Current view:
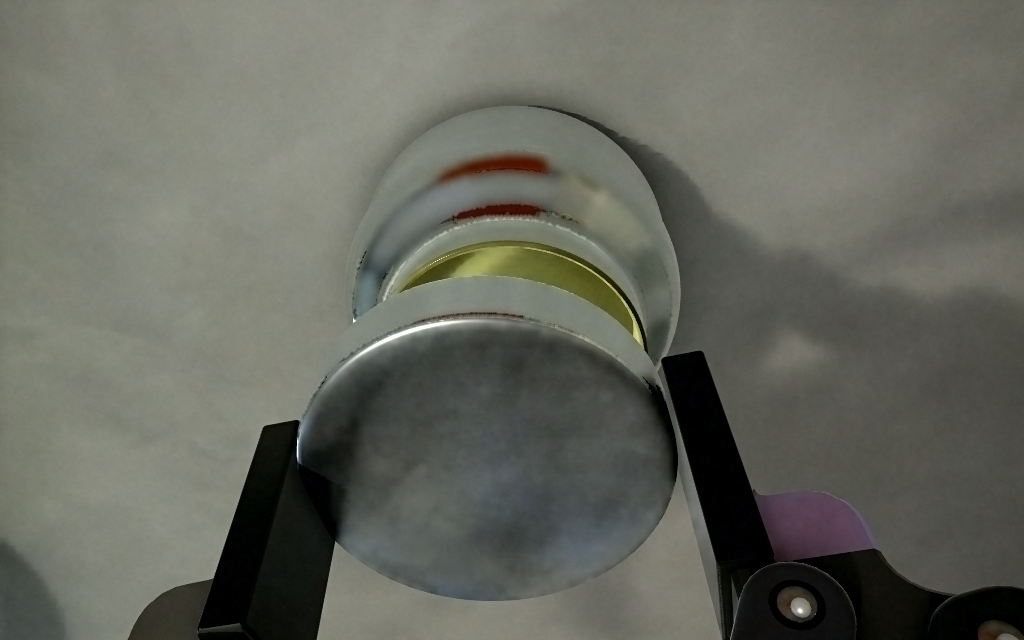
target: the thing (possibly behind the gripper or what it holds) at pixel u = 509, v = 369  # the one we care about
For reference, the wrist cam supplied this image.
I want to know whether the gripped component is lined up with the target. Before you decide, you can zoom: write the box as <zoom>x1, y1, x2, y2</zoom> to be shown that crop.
<zoom>170, 90, 720, 640</zoom>
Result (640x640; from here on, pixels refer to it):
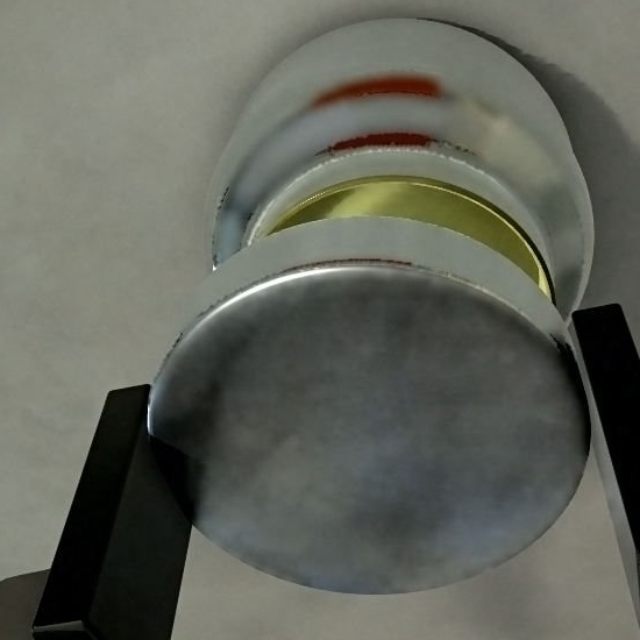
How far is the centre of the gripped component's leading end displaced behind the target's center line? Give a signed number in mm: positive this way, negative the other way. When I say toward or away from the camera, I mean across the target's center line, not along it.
-0.5
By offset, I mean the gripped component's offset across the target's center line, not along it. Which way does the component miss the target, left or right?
left
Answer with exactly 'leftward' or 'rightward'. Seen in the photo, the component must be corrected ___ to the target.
rightward
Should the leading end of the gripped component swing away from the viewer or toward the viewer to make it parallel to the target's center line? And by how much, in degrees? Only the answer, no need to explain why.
away, 1 degree
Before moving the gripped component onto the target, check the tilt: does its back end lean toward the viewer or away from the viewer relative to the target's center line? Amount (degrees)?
away, 1 degree
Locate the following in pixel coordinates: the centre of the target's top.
(395,325)
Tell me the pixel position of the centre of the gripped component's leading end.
(371,396)
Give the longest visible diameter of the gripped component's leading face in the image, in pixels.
412 px
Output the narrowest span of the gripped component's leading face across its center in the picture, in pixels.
320 px
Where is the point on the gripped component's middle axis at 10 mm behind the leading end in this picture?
(369,440)
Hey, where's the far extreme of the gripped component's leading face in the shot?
(365,536)
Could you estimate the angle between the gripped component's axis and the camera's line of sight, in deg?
40 degrees
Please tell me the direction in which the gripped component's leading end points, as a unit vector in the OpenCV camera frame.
[0.01, -0.51, 0.86]
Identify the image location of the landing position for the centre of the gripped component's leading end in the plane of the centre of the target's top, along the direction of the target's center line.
(377,322)
